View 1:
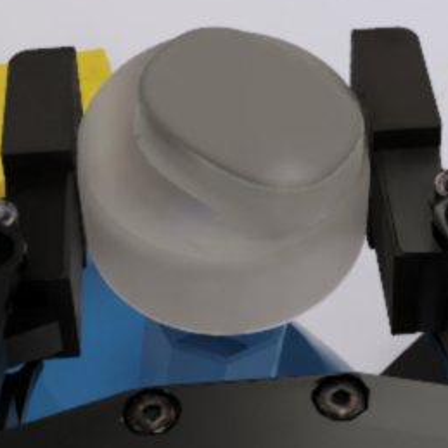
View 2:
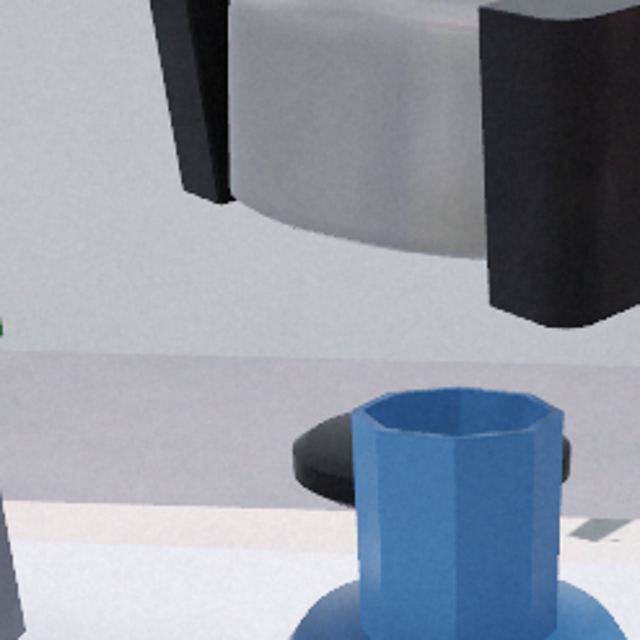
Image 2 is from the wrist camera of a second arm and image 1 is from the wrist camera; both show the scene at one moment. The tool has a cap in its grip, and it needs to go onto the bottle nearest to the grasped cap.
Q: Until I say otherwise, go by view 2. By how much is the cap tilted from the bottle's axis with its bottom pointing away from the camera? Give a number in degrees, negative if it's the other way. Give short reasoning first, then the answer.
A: If it were straight, the cap would be seen about 83° from end-on
It's seen about 79° from end-on
Its top leans 83 - 79 = 4° closer to the camera, so its bottom points farther from the camera
Answer: 4
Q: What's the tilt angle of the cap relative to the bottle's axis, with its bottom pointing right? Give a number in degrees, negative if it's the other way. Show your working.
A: Bottom at (445, 210)
10 mm back along its center line: (455, 68)
If it were straight, that would be at (443, 67)
The difference has a component of 12.0 px right
At about 13.27 px/mm, that's 12.0 / 13.27 = 0.9 mm
Its top leans asin(0.9 / 10) = 5° that way, so its bottom points left
Answer: -5
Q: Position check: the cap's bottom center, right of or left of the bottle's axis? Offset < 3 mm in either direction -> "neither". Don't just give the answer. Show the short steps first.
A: Bottom at (445, 210), bottle at (457, 410)
Gap along the axis ≈ 16.1 mm
Pushed straight on, it lands at (447, 415)
Its miss has a component of 9.6 px left
Scale that way ≈ 11.64 px/mm
Offset = 9.6 / 11.64 = 0.8 mm
Answer: neither
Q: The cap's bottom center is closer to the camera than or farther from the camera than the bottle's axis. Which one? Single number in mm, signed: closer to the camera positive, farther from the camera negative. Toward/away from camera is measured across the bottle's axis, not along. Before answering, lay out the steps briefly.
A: View 2: bottom at (445, 210), bottle at (457, 410)
View 1: bottom at (225, 210), bottle at (220, 298)
Let g be the gap along the axis, d the offset away from view 2's camera, and s the offset to the right in view 2
s ≈ -0.8 mm
In view 2 it looks 15.2 mm out along the axis: 0.97 g + 0.24 d = 15.2
In view 1 it looks -0.9 mm across the axis (right is positive): 0.86 d - 0.5 s = -0.9
Solving: g = 16.0 mm, d = -1.5 mm
Answer: 1.5
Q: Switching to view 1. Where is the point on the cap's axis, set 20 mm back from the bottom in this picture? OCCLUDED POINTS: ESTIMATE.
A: (221, 103)
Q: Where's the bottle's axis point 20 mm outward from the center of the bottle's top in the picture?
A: (235, 201)
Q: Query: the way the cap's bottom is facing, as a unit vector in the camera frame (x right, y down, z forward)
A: [0.02, 0.72, 0.69]
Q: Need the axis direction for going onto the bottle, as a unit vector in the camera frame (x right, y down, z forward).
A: [-0.10, 0.74, 0.67]
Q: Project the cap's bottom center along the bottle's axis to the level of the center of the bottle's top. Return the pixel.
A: (214, 287)
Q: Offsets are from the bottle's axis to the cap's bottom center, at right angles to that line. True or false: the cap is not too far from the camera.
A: False
